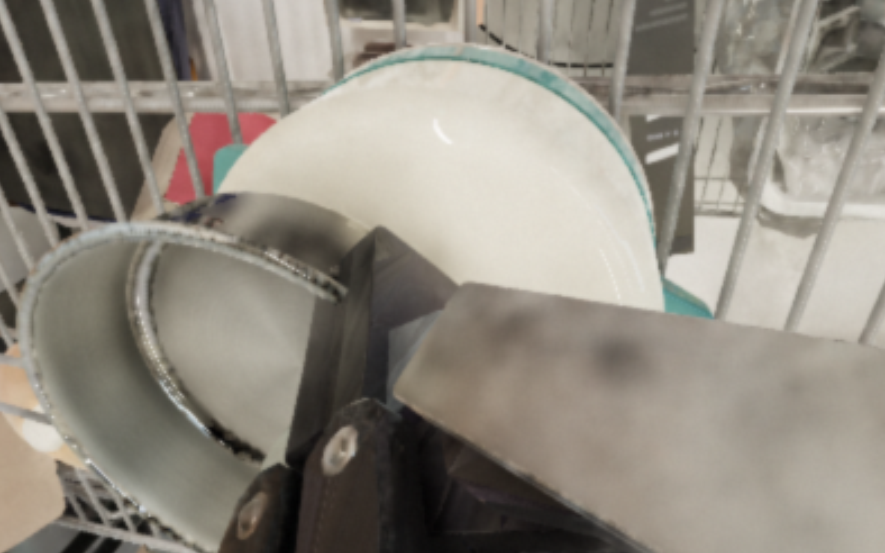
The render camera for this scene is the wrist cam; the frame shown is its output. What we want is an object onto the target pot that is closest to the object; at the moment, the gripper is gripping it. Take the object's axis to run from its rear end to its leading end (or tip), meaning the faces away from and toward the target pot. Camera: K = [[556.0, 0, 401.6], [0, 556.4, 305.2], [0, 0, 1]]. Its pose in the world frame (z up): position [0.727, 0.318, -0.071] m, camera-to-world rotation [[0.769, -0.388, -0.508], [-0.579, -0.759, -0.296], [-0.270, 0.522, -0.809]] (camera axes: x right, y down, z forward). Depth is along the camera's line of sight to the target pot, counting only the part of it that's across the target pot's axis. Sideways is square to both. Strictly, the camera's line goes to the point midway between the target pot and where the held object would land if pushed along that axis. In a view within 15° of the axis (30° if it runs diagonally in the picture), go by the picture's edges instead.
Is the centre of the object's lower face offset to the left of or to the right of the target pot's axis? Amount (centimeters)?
Left, 2.0 cm
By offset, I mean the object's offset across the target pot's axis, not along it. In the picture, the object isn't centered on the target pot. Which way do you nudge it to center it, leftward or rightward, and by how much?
Rightward, 20 mm
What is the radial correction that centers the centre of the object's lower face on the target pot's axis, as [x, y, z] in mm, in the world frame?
[14.9, -14.7, 0.0]
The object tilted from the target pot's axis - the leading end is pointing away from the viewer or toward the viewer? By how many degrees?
Toward, 3°
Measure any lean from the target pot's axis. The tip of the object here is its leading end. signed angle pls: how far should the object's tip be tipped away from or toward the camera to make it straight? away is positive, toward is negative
+3°
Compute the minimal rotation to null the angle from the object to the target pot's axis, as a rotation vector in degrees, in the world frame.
[-1, 3, 0]
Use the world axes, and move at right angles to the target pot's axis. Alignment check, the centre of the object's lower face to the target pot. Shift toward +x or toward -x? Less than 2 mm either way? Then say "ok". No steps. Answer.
+x
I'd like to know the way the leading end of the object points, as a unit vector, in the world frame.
[0.05, 0.02, -1.00]
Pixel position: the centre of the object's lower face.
(303, 361)
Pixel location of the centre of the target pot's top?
(403, 350)
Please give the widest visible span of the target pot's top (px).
446 px
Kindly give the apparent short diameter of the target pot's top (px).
351 px
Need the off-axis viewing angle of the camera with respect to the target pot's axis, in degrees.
40°
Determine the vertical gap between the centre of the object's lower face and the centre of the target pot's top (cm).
1.4 cm
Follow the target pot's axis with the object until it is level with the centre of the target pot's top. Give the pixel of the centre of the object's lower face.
(325, 328)
